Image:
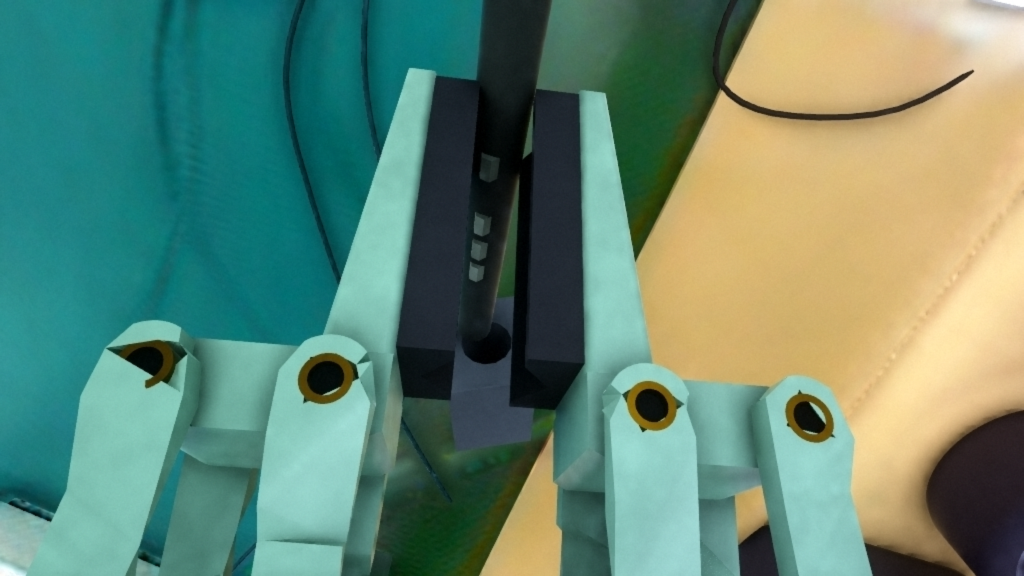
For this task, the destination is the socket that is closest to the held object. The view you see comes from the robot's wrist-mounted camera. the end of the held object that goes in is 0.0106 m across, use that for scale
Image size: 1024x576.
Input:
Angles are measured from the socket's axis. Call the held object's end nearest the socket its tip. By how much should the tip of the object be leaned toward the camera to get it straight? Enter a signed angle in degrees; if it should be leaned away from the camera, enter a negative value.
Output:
6°

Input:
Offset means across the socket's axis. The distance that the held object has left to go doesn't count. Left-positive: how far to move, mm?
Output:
-3.8 mm

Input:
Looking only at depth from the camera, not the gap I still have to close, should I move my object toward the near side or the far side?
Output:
Toward the near side.

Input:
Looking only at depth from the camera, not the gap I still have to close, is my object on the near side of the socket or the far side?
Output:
It's on the far side.

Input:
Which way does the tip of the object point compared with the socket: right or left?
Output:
Left
